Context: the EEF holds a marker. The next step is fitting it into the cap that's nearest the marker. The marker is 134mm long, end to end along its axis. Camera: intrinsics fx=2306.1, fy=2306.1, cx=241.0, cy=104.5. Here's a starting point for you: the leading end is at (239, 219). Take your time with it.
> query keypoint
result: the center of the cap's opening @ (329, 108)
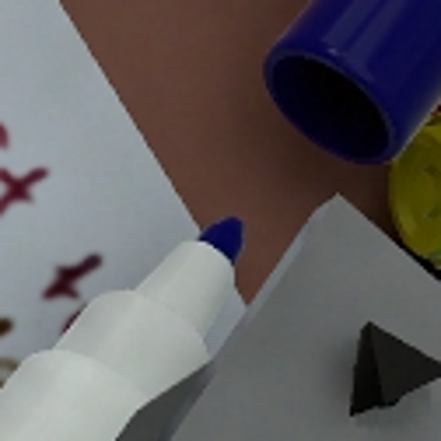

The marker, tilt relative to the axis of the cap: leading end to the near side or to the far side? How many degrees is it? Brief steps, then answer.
If it were straight, the marker would be seen about 65° from end-on
It's seen about 51° from end-on
Its rear end leans 65 - 51 = 14° to the near side, so its leading end points to the far side
Answer: Far side, 14°

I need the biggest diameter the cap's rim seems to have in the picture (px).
139 px

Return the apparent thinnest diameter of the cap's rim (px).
66 px

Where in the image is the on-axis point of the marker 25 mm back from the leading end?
(106, 400)

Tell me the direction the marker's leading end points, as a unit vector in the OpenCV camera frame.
[0.46, -0.60, 0.66]

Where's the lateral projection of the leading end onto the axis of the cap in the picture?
(239, 219)

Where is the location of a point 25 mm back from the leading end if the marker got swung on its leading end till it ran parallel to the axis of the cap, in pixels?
(79, 417)

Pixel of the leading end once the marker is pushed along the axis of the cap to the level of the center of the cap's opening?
(328, 108)
